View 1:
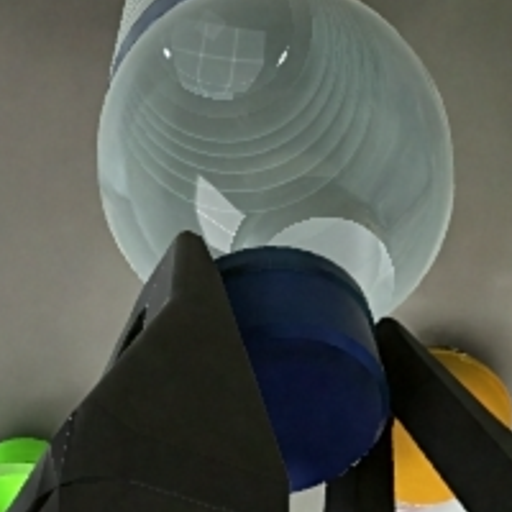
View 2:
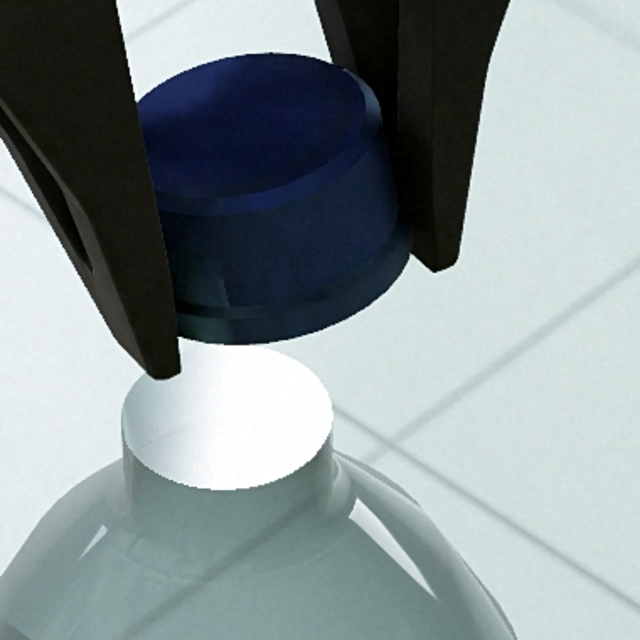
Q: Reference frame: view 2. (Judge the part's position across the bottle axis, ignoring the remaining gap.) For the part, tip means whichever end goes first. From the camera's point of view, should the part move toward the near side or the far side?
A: Toward the near side.
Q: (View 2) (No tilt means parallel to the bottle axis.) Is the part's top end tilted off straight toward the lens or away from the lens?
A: Away from the lens, 6 degrees.
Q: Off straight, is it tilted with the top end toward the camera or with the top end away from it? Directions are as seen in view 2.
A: Top away
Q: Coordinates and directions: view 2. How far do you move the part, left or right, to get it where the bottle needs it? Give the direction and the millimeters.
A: 6.0 mm left
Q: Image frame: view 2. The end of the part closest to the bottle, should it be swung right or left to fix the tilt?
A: It should be swung left.
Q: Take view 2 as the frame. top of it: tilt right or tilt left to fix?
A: right
